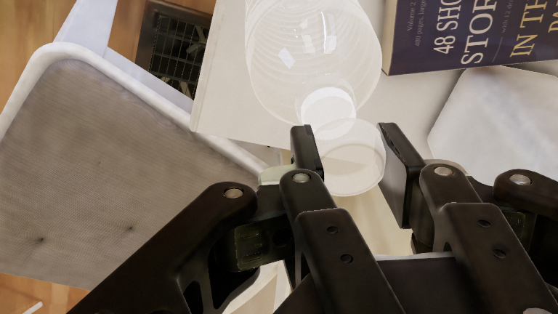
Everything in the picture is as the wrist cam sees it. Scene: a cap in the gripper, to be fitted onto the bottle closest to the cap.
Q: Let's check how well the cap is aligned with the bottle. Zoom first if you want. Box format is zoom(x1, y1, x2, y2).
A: zoom(250, 20, 430, 200)
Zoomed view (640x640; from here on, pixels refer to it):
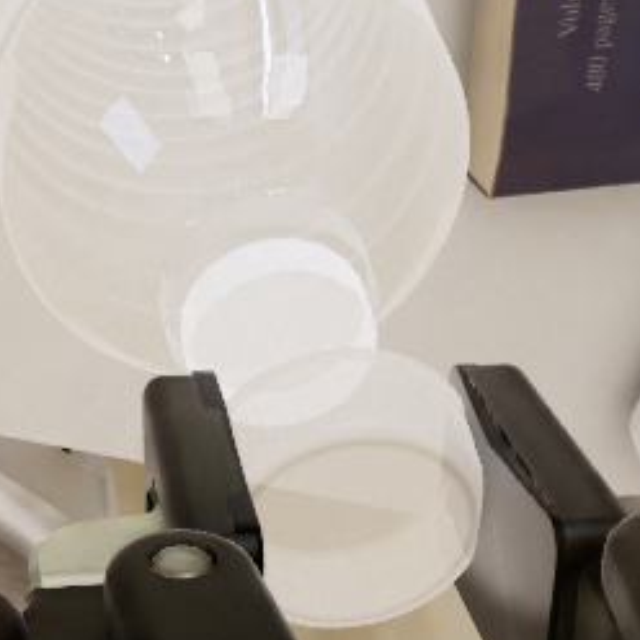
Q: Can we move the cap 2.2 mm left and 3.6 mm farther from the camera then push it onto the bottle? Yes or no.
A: Yes. It's already straight, so go ahead.
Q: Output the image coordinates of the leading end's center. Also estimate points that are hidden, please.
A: (333, 458)
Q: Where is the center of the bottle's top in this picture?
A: (282, 351)
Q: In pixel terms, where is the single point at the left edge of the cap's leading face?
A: (200, 494)
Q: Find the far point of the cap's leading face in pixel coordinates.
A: (359, 553)
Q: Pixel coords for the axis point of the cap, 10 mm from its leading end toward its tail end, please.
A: (351, 525)
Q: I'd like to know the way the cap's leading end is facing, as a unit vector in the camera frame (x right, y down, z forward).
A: [-0.06, -0.65, 0.75]
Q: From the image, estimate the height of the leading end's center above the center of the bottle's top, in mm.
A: 24.1 mm
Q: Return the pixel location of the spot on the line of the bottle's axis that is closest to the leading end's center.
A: (319, 490)
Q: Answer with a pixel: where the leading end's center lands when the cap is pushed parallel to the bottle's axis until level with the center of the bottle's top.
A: (294, 321)
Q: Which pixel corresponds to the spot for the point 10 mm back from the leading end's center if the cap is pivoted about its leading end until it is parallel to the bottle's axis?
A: (352, 525)
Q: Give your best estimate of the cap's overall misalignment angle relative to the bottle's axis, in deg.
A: 1 deg
